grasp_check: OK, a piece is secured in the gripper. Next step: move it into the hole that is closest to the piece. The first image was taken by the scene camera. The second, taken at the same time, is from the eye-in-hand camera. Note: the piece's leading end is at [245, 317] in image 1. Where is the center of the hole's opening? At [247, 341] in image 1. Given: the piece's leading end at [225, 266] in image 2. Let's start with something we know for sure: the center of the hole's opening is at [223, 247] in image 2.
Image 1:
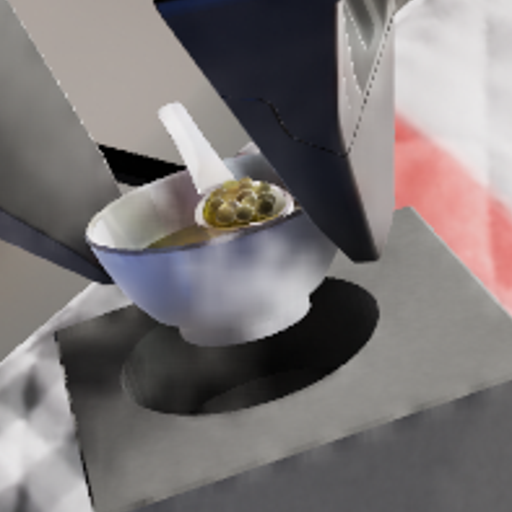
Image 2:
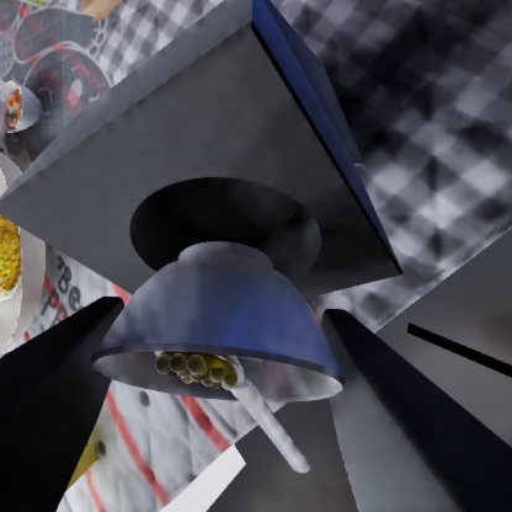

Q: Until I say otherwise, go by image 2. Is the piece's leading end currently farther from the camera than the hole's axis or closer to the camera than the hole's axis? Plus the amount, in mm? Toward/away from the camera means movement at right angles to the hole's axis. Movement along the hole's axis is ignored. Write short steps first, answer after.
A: Image 2: leading end at [225, 266], hole at [223, 247]
Image 1: leading end at [245, 317], hole at [247, 341]
Let g be the gap along the axis, d the offset away from image 2's camera, and s the offset to the right in image 2
s ≈ 0.6 mm
In image 2 it looks 3.9 mm out along the axis: 0.82 g + 0.57 d = 3.9
In image 1 it looks 0.8 mm across the axis (right is positive): 0.56 d - 0.83 s = 0.8
Solving: g = 3.1 mm, d = 2.3 mm
Answer: 2.3 mm farther
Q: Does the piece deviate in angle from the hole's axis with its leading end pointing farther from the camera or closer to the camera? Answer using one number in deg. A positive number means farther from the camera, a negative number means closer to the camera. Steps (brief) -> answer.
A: If it were straight, the piece would be seen about 59° from end-on
It's seen about 65° from end-on
Its tail end leans 65 - 59 = 6° farther from the camera, so its leading end points closer to the camera
Answer: -6
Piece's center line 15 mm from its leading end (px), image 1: [222, 229]
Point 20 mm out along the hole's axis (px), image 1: [211, 229]
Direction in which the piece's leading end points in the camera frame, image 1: [0.28, 0.88, 0.38]
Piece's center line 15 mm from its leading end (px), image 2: [218, 346]
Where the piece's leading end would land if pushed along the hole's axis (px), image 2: [226, 253]
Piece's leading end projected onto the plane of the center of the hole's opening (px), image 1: [250, 334]
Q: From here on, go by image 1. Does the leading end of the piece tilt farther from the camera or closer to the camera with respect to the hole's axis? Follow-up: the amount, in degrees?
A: 5° closer
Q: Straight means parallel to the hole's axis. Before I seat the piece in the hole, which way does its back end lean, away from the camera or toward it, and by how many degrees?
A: Away from the camera, by 5 degrees.
